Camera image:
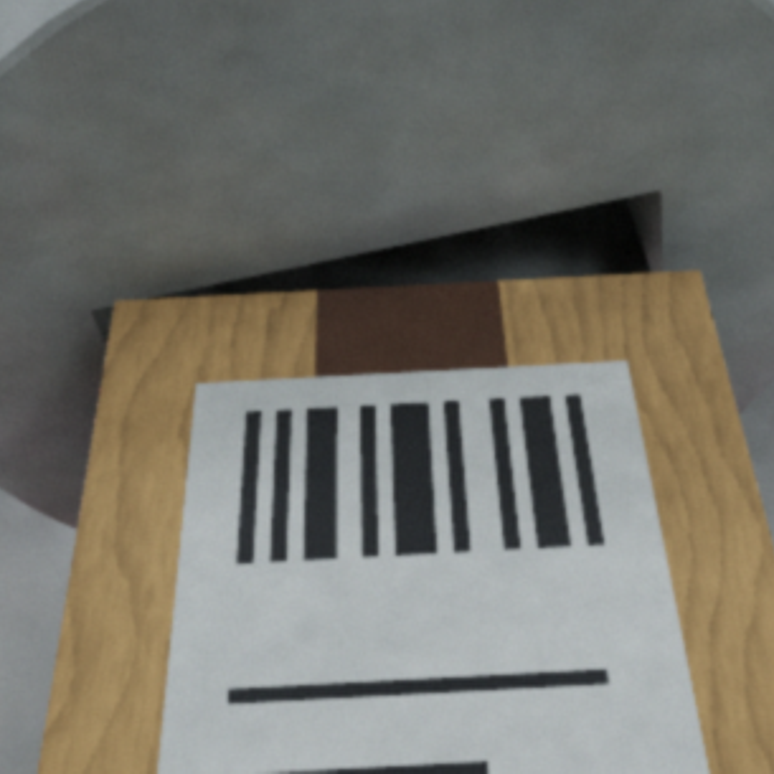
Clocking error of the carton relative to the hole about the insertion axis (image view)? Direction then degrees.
CW 6.4 deg
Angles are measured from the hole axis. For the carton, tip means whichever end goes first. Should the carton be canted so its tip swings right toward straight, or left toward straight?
Left
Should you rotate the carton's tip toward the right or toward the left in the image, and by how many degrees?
Toward the left, 5.8°
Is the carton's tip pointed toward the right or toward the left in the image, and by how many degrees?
Toward the right, 5.8°
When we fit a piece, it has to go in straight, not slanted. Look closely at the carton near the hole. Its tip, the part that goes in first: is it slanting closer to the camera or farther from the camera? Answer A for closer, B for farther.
B
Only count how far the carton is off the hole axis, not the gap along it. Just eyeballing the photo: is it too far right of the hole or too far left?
It's too far right.
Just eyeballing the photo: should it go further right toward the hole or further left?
It should go further left.
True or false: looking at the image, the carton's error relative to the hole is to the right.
True
